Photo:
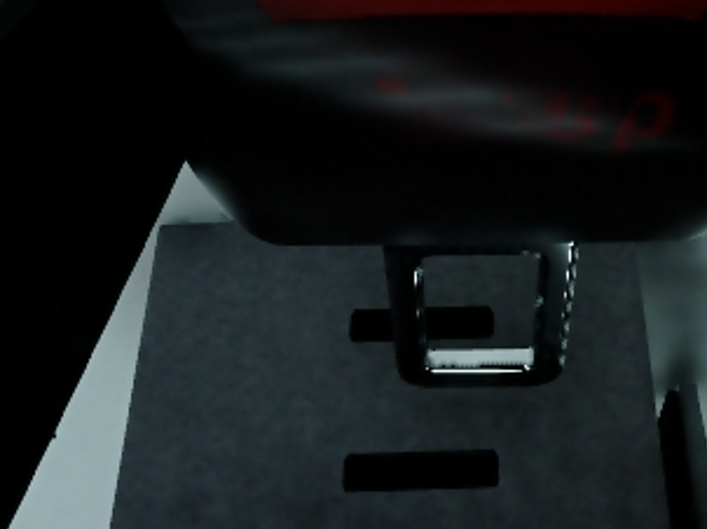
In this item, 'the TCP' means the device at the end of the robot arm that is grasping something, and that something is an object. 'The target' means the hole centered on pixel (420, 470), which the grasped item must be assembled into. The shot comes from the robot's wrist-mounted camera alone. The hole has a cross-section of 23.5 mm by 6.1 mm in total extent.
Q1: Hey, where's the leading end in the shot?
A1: (480, 379)
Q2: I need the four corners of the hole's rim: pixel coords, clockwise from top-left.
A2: (344, 453), (497, 449), (499, 487), (342, 492)
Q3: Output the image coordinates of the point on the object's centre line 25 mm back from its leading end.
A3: (480, 264)
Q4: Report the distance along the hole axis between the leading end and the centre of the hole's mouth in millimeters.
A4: 33 mm
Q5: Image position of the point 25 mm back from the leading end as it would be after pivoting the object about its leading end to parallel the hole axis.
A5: (476, 277)
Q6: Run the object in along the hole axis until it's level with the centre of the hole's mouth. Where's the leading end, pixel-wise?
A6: (484, 473)
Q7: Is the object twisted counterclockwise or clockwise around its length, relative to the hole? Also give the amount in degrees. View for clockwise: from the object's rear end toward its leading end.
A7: 0°
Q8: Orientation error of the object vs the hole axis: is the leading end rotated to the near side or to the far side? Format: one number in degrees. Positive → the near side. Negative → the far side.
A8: 4
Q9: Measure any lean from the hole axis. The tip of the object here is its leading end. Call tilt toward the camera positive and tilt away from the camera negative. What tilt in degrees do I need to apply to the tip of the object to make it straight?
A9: -4°
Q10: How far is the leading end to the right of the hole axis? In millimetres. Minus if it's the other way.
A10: 9
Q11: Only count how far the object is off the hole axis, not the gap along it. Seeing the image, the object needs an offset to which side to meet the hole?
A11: The left
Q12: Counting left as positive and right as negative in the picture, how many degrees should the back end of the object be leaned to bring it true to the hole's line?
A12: 2°
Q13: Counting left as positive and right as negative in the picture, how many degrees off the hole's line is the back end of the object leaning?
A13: -2°
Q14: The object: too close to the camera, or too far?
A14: Too close
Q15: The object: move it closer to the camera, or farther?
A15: Farther
